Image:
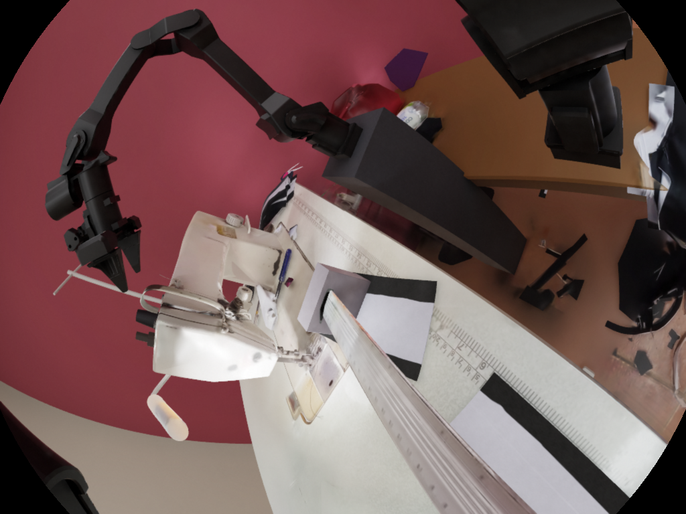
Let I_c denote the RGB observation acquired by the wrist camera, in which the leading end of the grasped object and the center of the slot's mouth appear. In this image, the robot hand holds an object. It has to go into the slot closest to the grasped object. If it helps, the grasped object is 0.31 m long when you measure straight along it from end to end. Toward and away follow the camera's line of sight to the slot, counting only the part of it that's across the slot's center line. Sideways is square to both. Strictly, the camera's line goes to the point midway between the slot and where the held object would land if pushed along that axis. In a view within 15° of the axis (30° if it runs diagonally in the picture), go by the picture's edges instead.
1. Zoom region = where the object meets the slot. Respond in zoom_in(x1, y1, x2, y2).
zoom_in(290, 270, 410, 390)
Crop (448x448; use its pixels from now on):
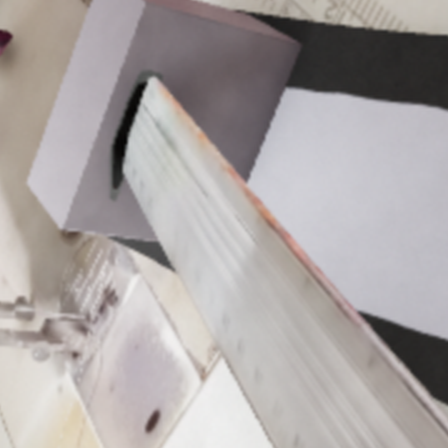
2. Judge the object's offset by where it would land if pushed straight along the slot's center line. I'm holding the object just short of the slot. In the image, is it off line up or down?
up
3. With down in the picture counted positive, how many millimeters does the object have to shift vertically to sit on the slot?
4.5 mm
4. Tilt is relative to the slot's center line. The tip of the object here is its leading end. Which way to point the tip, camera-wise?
Toward the camera.
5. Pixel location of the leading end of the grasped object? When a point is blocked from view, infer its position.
(136, 123)
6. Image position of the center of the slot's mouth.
(127, 136)
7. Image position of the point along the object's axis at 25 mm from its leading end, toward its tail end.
(155, 152)
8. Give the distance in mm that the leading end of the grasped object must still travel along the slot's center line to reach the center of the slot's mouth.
4.8 mm
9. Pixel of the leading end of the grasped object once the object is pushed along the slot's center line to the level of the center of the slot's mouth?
(129, 116)
